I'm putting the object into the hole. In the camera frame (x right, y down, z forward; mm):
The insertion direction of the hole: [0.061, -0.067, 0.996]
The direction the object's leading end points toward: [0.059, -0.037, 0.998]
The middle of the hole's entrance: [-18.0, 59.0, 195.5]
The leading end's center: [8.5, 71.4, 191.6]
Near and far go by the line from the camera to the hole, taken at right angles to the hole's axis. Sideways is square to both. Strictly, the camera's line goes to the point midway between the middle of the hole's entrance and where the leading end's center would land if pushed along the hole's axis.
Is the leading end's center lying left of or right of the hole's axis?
right
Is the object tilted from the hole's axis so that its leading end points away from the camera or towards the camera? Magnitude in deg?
away, 2 degrees
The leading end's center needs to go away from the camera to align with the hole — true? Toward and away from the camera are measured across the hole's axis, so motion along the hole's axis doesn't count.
no
